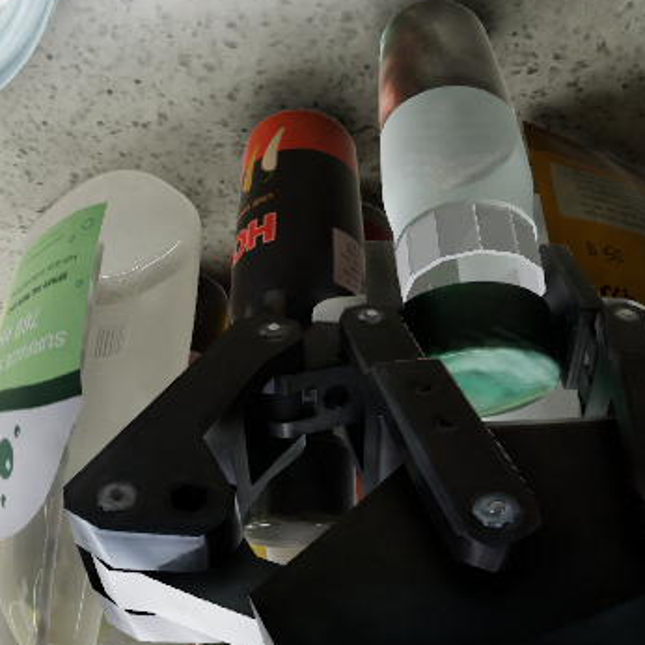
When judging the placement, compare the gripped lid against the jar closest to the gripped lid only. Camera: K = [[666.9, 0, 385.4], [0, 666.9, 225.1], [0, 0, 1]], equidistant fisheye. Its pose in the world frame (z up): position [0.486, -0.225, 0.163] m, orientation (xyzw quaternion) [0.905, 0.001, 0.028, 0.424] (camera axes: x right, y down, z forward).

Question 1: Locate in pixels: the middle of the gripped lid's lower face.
x=469, y=325

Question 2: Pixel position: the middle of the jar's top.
x=473, y=294

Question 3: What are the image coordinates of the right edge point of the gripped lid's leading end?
x=553, y=314

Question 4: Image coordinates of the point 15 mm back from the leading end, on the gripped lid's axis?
x=475, y=380

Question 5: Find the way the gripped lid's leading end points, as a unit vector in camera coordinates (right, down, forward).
[-0.03, -0.78, 0.62]

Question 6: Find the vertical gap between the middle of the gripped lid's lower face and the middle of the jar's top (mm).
4.9 mm

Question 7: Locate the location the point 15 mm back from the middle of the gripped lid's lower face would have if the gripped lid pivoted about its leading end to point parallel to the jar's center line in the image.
x=477, y=379

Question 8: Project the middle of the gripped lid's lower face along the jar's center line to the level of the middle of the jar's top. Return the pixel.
x=467, y=309

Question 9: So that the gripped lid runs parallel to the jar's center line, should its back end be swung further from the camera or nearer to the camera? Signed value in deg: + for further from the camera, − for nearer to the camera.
-1.0

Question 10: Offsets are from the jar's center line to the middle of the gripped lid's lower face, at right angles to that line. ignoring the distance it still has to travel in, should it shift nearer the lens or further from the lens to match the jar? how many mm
nearer the lens, 6.4 mm

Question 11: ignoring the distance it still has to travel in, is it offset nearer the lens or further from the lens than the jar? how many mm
further from the lens, 6.4 mm

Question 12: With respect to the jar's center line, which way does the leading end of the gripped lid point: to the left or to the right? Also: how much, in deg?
Right, 1.4°

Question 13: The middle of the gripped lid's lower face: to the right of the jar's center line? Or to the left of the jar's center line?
Left

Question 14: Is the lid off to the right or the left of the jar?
It's off to the left.

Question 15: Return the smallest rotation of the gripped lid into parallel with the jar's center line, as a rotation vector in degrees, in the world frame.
[-1, 1, 0]

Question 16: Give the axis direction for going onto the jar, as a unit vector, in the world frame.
[0.00, 0.00, -1.00]

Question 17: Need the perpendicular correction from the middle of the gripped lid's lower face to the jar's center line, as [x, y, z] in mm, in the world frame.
[0.8, 6.7, 0.0]

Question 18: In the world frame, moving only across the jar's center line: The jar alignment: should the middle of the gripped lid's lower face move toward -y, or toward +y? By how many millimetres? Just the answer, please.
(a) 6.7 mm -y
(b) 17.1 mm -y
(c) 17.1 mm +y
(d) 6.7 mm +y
d

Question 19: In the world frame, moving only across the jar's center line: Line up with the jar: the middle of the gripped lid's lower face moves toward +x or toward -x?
+x
